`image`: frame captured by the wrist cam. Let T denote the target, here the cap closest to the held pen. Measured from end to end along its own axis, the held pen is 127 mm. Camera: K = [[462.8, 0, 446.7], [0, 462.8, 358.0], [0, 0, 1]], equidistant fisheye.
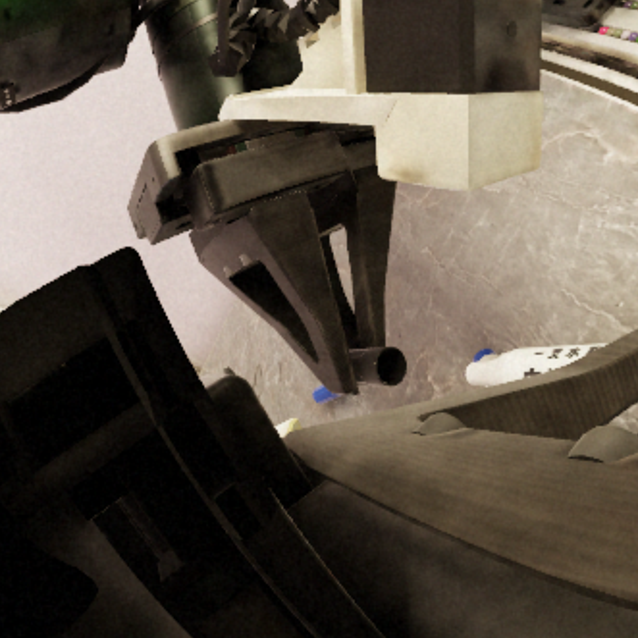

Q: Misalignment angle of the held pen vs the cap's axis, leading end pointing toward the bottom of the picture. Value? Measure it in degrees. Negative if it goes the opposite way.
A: -0.3

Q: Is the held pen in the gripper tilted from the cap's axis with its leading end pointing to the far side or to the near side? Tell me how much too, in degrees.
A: far side, 7.4°

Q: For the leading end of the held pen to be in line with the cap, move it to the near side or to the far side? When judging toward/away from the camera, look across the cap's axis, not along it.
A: near side

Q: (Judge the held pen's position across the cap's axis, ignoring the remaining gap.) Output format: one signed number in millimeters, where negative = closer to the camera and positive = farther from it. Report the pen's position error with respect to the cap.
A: 2.8

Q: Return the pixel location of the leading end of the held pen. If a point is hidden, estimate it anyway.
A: (463, 373)

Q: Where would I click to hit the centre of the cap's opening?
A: (391, 366)

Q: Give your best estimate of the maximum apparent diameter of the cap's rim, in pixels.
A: 35 px

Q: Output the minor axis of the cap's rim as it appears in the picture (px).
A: 28 px

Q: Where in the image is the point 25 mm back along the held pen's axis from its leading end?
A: (523, 374)

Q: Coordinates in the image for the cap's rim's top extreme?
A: (391, 349)

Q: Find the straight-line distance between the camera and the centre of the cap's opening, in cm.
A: 16.3 cm

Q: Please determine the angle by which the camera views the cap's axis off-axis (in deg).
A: 37.5°

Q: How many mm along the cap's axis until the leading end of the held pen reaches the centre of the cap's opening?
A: 32.3 mm

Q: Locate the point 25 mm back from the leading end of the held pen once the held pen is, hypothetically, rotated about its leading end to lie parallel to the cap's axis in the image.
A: (531, 373)

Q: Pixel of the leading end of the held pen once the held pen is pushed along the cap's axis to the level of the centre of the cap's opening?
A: (398, 373)
